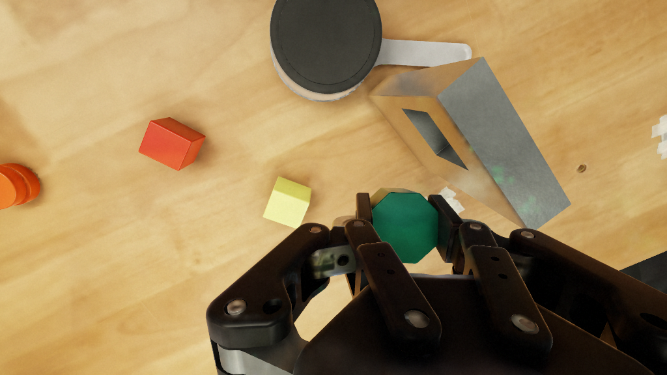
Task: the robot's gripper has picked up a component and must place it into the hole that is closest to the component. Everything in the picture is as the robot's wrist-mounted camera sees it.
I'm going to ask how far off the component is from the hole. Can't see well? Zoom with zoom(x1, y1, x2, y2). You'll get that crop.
zoom(340, 50, 590, 300)
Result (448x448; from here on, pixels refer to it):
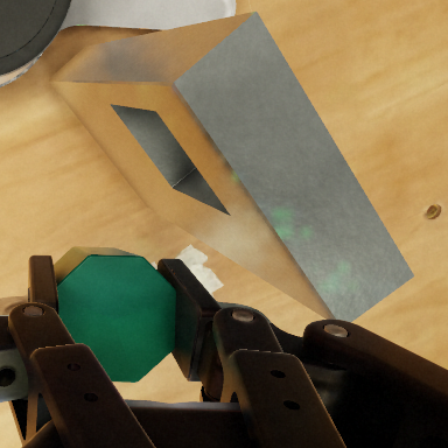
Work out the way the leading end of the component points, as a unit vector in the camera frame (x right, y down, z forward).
[0.72, -0.70, -0.07]
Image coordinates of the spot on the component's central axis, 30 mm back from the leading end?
[77, 331]
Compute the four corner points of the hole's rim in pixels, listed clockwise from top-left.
[109, 103], [156, 111], [231, 216], [172, 188]
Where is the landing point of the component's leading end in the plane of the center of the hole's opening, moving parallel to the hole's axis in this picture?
[218, 209]
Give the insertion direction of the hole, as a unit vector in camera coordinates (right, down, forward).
[0.75, -0.64, -0.14]
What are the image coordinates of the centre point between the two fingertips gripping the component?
[101, 282]
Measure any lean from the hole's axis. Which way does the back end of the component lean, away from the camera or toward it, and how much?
Toward the camera, 3.5 degrees.
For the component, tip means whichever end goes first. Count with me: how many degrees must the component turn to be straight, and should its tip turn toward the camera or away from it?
3.5 degrees, toward the camera.
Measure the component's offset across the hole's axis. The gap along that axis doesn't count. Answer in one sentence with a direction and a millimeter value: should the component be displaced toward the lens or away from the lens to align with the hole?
It should be displaced 3.7 mm away from the lens.
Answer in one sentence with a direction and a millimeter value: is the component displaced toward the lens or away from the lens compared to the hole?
It is displaced 3.7 mm toward the lens.
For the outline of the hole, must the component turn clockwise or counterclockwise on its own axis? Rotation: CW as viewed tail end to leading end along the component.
Clockwise
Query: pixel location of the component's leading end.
[144, 268]
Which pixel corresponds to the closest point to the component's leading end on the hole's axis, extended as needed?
[95, 213]
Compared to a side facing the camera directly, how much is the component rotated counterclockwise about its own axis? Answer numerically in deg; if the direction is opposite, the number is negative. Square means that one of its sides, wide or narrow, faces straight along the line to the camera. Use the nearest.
-14.8
